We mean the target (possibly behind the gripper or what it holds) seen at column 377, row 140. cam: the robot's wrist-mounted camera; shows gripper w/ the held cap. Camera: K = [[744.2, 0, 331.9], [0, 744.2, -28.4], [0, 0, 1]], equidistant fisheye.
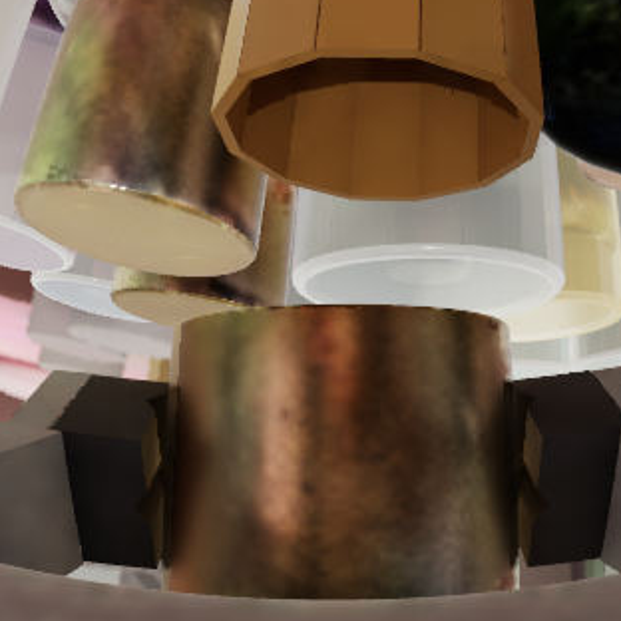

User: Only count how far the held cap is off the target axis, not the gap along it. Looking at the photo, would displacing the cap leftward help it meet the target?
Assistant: No

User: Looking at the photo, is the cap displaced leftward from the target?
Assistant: Yes

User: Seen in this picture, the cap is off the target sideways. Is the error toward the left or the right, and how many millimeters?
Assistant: Toward the left, 2.6 mm

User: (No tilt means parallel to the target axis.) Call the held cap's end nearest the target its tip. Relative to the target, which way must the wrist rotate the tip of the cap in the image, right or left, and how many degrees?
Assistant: Right, 4 degrees

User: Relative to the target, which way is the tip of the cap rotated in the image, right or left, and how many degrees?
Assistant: Left, 4 degrees

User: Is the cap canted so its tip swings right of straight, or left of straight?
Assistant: Left

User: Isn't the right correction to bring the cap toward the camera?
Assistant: Yes

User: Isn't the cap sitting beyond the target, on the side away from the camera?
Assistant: Yes

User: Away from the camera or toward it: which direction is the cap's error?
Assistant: Away from the camera.
